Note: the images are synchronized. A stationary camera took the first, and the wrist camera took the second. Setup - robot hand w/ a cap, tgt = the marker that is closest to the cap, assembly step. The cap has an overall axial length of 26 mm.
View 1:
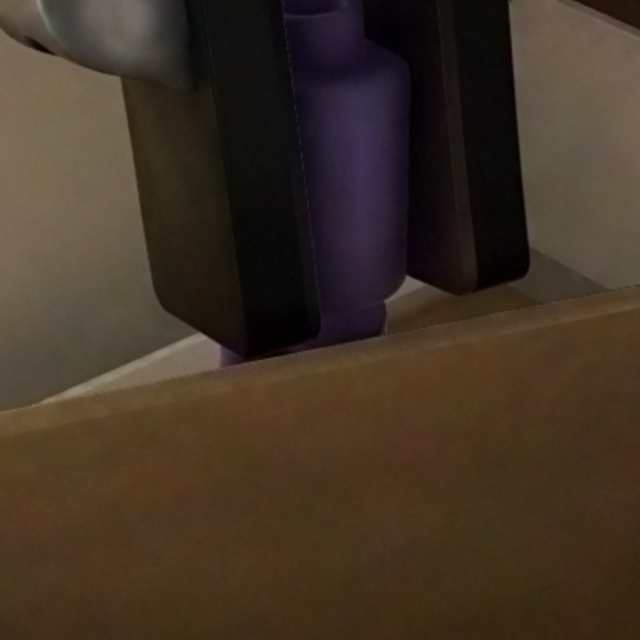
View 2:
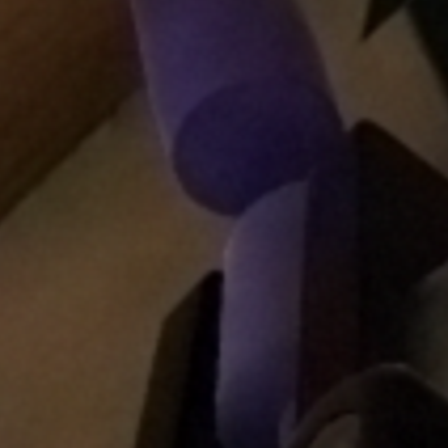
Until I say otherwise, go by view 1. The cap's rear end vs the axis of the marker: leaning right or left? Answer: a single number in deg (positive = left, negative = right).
5
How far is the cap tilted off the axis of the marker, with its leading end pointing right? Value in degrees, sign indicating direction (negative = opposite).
5
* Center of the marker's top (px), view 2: (258,151)
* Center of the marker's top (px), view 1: (305,307)
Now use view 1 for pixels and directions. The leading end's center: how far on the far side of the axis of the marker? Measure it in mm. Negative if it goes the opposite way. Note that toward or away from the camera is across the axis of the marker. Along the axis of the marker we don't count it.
-6.8
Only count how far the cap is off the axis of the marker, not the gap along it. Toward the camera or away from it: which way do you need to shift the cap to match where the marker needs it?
Away
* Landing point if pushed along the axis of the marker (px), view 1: (316,348)
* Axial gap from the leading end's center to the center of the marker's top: 7.4 mm
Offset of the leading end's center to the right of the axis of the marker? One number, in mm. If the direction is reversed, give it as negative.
1.2
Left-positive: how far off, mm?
-1.2 mm
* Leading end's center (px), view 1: (319,281)
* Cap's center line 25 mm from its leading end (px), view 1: (307,15)
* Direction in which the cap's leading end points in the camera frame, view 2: [-0.04, -0.60, 0.80]
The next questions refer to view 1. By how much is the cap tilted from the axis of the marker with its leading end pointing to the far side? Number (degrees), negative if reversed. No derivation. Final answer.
-7
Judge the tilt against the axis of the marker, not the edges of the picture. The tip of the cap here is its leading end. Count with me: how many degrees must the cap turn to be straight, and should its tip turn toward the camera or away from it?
7 degrees, away from the camera.
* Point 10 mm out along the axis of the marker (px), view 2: (279,224)
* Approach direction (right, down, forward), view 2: [-0.16, -0.65, 0.74]
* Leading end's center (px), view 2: (316,252)
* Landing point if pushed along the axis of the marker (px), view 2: (300,198)
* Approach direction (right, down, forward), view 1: [0.02, 0.79, 0.61]
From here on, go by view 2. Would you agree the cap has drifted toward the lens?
No
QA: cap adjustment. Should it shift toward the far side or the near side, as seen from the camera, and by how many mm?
Near side, 6.5 mm
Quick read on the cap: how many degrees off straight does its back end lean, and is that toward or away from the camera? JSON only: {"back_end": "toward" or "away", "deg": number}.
{"back_end": "toward", "deg": 6}
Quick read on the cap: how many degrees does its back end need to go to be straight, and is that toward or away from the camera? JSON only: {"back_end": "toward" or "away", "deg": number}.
{"back_end": "away", "deg": 6}
